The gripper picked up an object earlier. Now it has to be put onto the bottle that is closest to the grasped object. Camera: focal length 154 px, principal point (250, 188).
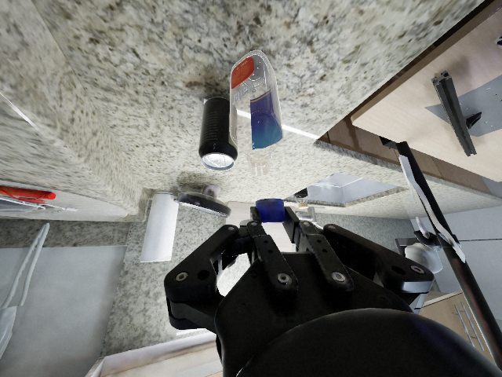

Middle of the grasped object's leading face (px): (269, 201)
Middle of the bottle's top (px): (260, 171)
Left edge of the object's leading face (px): (255, 202)
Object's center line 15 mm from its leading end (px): (270, 215)
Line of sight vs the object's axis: 78°
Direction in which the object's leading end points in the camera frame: [-0.03, -0.96, 0.29]
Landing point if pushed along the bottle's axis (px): (266, 171)
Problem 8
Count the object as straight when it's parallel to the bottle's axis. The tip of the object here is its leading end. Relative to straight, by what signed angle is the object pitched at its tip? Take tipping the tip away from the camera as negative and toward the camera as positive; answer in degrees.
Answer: +5°
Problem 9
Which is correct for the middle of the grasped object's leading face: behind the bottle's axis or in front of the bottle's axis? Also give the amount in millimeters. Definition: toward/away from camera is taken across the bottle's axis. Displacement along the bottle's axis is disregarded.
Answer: Unclear from this view: probably between 3.0 mm in front and 7.0 mm behind. A closer look or another angle would help.
